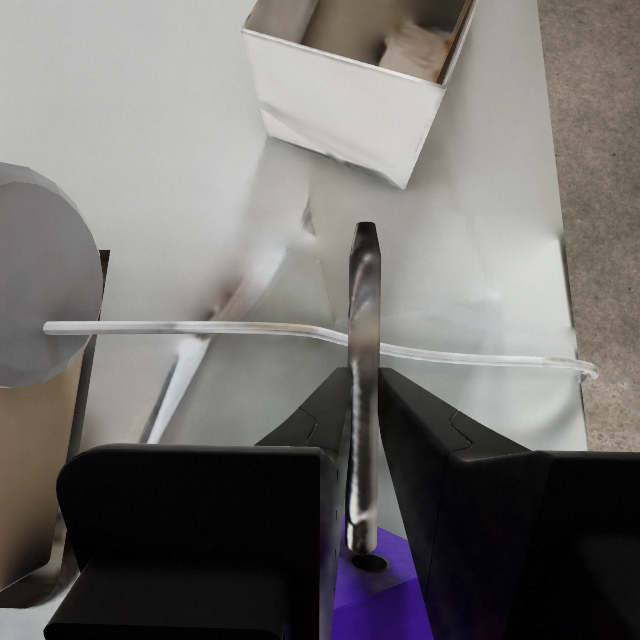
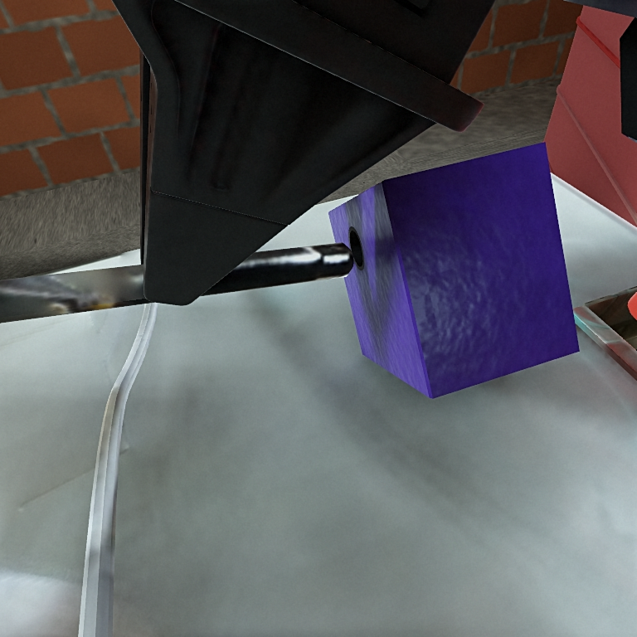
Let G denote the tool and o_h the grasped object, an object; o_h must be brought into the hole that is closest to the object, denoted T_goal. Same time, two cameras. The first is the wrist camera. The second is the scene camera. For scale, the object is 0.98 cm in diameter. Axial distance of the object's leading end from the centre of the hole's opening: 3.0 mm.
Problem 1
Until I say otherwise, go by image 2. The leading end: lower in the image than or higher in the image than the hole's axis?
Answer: Lower

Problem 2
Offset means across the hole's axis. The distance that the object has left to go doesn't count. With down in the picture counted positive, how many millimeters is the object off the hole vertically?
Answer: 2.4 mm

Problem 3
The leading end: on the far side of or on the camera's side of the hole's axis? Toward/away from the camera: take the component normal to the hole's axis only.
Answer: Camera's side

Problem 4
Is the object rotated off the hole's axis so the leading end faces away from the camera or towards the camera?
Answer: Away

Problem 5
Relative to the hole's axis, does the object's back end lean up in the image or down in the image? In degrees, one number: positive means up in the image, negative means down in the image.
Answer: 7
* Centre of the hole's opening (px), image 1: (368, 562)
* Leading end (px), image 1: (360, 549)
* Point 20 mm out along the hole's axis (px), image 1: (370, 491)
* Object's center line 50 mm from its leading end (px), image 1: (363, 386)
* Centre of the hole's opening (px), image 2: (356, 248)
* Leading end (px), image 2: (349, 259)
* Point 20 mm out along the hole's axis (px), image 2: (290, 265)
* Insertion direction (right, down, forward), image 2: [0.95, -0.27, 0.16]
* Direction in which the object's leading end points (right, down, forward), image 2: [0.94, -0.15, 0.29]
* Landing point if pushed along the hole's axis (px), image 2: (359, 256)
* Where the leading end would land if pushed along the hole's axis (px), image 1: (360, 560)
